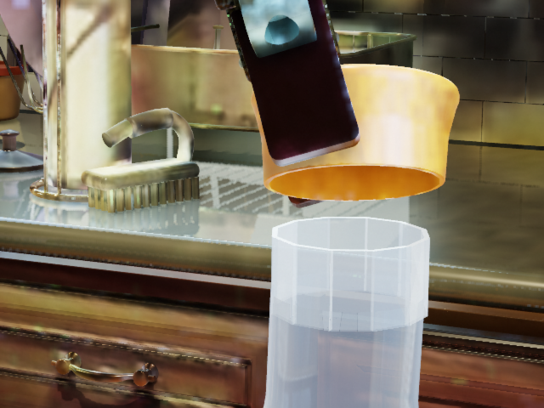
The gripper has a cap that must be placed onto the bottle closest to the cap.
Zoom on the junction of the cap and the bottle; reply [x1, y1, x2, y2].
[150, 0, 470, 320]
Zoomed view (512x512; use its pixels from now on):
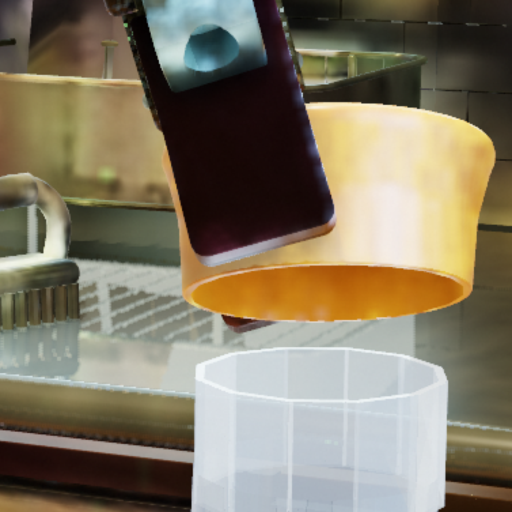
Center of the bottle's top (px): (318, 373)
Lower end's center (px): (327, 294)
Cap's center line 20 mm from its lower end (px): (324, 169)
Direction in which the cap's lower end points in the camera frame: [0.01, 0.98, -0.19]
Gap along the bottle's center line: 14.2 mm
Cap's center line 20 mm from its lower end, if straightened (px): (329, 166)
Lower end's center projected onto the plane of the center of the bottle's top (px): (325, 383)
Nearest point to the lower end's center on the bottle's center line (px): (319, 285)

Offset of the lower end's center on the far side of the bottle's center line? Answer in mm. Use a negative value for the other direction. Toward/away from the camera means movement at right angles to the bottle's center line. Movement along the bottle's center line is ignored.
-7.7

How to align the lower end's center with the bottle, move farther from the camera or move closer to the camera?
Farther

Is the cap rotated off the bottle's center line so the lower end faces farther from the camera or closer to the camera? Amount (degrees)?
Closer, 22°

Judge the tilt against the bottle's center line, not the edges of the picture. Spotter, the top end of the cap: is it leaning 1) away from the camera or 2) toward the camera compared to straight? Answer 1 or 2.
1

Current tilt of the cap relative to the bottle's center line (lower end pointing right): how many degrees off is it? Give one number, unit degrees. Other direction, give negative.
2

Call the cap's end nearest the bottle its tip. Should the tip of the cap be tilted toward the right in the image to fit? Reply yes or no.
no
